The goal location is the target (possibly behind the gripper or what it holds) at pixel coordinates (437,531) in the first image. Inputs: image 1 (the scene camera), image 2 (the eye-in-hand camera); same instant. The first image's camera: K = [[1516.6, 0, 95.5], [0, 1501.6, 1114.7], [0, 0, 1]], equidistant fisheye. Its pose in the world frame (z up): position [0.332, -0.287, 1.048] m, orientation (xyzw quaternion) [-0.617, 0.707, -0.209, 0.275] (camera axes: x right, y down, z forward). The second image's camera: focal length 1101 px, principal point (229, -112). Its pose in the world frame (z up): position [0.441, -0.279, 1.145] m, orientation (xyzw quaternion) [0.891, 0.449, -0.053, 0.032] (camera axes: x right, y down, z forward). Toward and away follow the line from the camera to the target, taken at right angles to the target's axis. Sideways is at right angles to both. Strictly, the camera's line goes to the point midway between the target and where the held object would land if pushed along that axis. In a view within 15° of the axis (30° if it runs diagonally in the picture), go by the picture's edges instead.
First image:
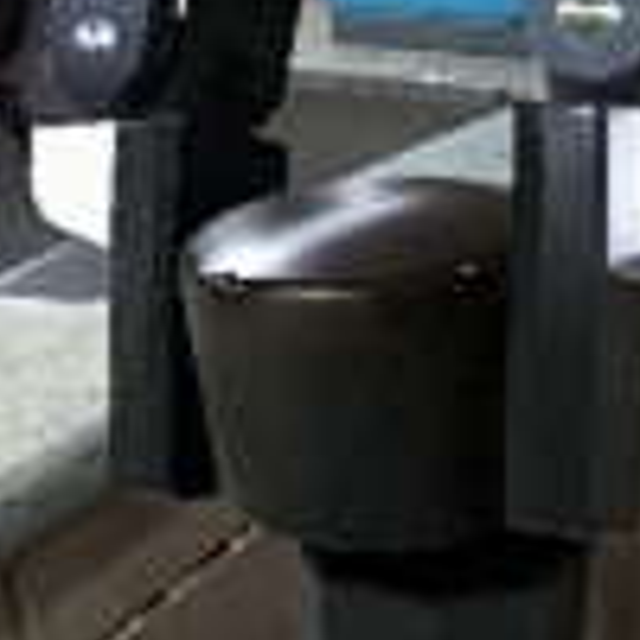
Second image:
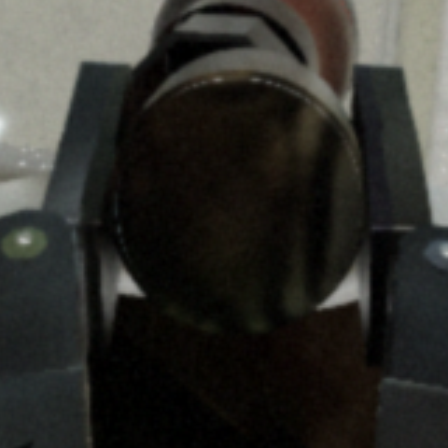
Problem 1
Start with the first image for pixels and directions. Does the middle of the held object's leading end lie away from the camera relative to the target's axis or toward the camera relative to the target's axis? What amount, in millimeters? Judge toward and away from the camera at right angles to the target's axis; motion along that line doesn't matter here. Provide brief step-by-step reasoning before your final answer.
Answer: The first image: leading end at (397, 467), target at (437, 531)
The second image: leading end at (244, 162), target at (206, 120)
Let g be the gap along the axis, d the offset away from the first image's camera, and s the offset to the right in the first image
s ≈ -3.7 mm
In the first image it looks 6.4 mm out along the axis: 0.88 g + 0.48 d + 0.01 s = 6.4
In the second image it looks 8.2 mm across the axis (right is positive): 0.82 d - 0.57 s = 8.2
Solving: g = 3.3 mm, d = 7.4 mm
Answer: 7.4 mm away

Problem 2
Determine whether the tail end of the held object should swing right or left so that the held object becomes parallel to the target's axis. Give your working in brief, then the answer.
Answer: Leading end at (397, 467)
20 mm back along its center line: (370, 279)
If it were straight, that would be at (390, 277)
The difference has a component of 20.4 px left
At about 11.11 px/mm, that's 20.4 / 11.11 = 1.8 mm
Its tail end leans asin(1.8 / 20) = 5° that way, so its leading end points right
Answer: right
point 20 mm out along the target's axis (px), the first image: (435, 338)
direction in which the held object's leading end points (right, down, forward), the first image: [0.22, 0.63, 0.75]
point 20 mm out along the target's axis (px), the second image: (184, 152)
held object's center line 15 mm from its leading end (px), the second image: (241, 186)
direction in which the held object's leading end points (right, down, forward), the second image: [0.04, 0.03, 1.00]
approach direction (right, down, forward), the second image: [0.12, -0.01, 0.99]
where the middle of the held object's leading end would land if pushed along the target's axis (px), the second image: (246, 157)
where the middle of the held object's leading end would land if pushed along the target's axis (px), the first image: (398, 496)
